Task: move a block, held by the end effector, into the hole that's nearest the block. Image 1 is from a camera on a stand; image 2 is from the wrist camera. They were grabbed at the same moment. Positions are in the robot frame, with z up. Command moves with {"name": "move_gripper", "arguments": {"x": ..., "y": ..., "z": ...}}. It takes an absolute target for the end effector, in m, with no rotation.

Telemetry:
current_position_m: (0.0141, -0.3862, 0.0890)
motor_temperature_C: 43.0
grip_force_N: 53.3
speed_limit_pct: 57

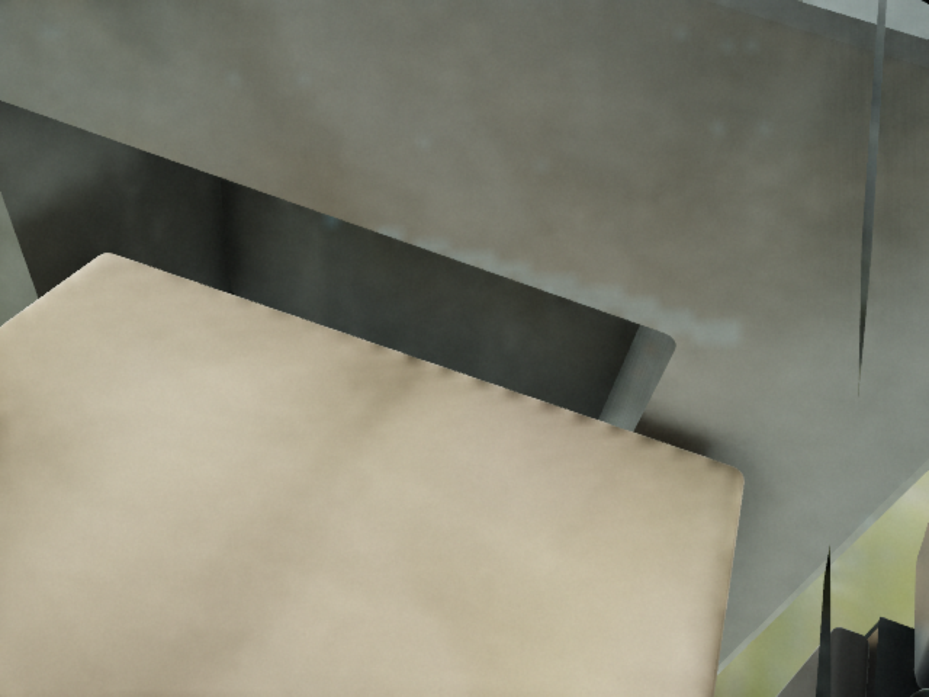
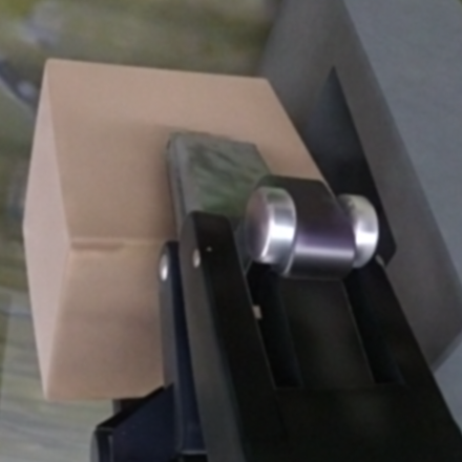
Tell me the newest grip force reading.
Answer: 53.3 N
